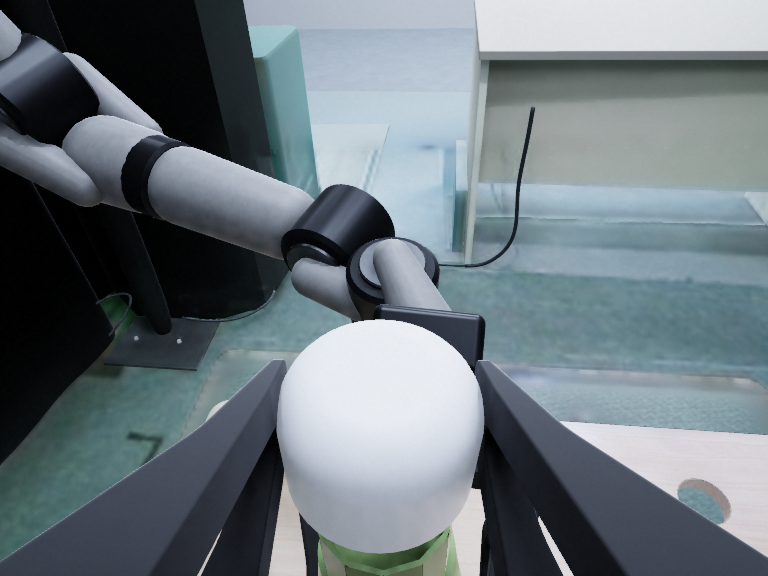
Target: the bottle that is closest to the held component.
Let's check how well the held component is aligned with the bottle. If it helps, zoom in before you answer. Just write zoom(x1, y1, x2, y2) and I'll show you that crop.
zoom(210, 296, 490, 576)
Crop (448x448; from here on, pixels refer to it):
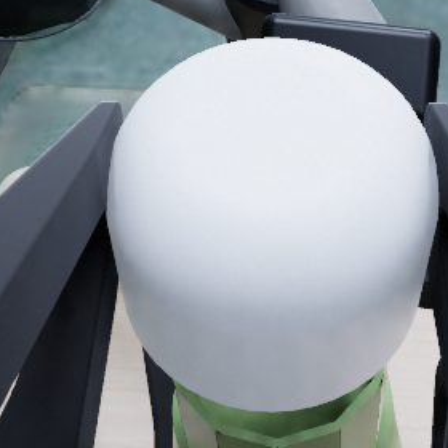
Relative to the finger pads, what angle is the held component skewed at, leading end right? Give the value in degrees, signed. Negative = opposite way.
-1
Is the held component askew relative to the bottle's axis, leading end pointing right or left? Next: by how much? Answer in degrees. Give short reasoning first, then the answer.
Leading end at (271, 259)
30 mm back along its center line: (275, 125)
If it were straight, that would be at (262, 123)
The difference has a component of 12.9 px right
At about 8.17 px/mm, that's 12.9 / 8.17 = 1.6 mm
Its upper end leans asin(1.6 / 30) = 3° that way, so its leading end points left
Answer: Left, 3 degrees
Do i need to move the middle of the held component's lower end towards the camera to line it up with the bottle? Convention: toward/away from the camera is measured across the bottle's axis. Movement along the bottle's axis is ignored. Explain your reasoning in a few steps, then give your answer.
Leading end at (271, 259), bottle at (277, 328)
Gap along the axis ≈ 24.2 mm
Pushed straight on, it lands at (277, 341)
Its miss has a component of 13.1 px towards the camera
Scale that way ≈ 5.81 px/mm
Offset = 13.1 / 5.81 = 2.3 mm
Answer: No
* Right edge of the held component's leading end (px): (418, 252)
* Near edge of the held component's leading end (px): (281, 413)
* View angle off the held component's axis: 31 degrees
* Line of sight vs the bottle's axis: 28 degrees
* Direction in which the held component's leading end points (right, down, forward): [-0.02, 0.75, 0.66]
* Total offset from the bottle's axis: 2.3 mm
